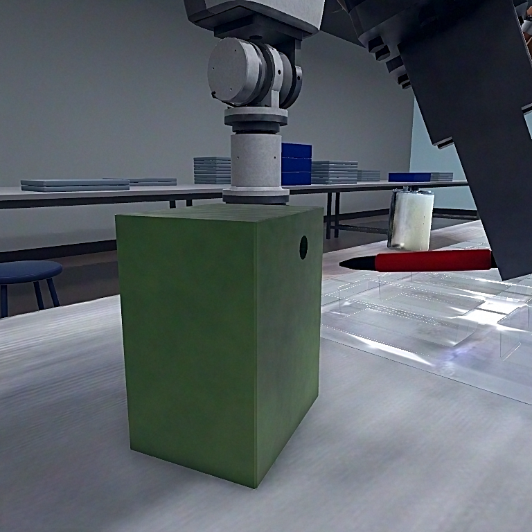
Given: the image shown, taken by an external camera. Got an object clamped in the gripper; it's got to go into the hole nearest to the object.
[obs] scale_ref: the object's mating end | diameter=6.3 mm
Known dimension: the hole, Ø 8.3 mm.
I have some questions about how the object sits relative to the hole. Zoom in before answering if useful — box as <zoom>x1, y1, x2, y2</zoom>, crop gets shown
<zoom>230, 160, 440, 370</zoom>
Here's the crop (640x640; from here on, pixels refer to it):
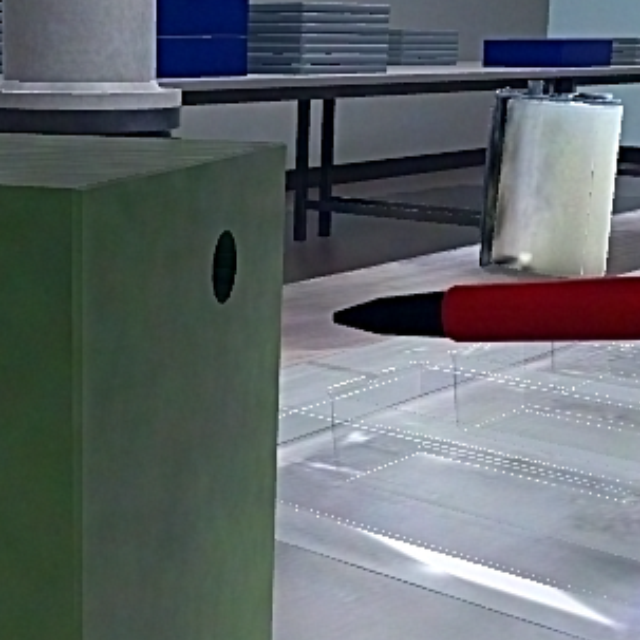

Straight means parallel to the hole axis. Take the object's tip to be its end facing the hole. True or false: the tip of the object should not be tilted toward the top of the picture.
False

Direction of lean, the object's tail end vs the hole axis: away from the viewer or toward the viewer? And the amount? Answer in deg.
Toward, 3 degrees

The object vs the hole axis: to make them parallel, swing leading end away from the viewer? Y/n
No
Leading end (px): (334, 317)
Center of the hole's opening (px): (224, 267)
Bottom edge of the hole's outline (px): (221, 304)
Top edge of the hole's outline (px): (227, 229)
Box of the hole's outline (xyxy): [212, 229, 236, 303]
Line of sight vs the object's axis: 73 degrees
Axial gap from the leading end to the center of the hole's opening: 13.1 mm
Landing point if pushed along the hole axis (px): (218, 307)
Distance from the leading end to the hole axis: 4.7 mm
